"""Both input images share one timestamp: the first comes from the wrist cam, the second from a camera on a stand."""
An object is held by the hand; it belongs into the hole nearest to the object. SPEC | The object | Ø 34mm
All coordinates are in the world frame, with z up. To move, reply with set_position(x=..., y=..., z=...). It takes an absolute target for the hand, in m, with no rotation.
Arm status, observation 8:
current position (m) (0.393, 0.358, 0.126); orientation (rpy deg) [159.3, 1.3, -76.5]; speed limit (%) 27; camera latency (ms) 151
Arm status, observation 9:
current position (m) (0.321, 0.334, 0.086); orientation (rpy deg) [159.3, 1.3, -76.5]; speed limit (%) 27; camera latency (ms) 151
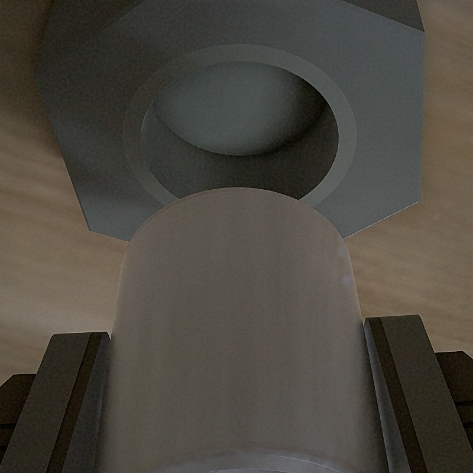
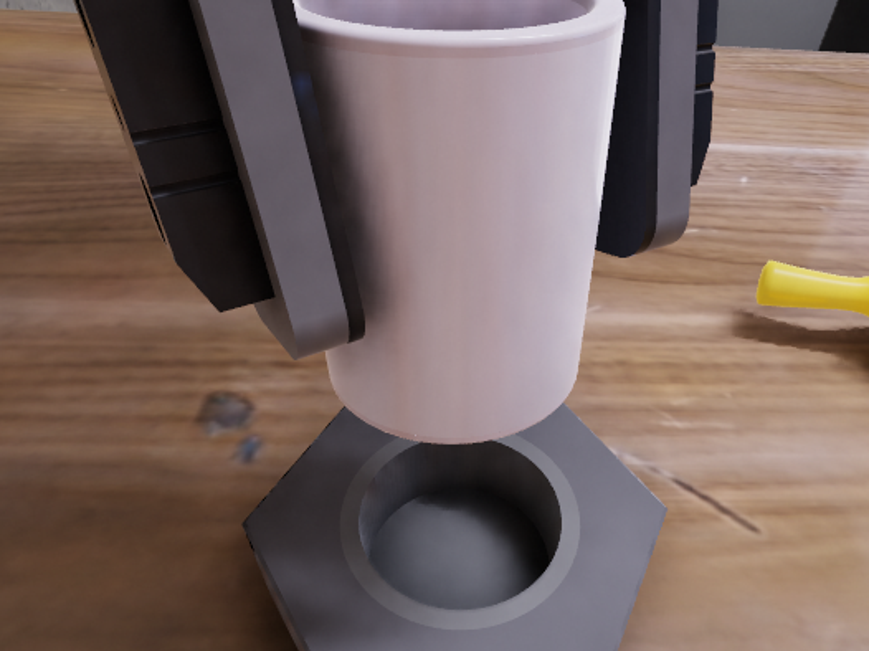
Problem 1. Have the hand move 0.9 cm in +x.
set_position(x=0.330, y=0.334, z=0.086)
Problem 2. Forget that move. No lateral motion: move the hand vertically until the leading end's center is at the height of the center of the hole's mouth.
set_position(x=0.321, y=0.334, z=0.051)
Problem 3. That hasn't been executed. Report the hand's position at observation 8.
(0.393, 0.358, 0.126)
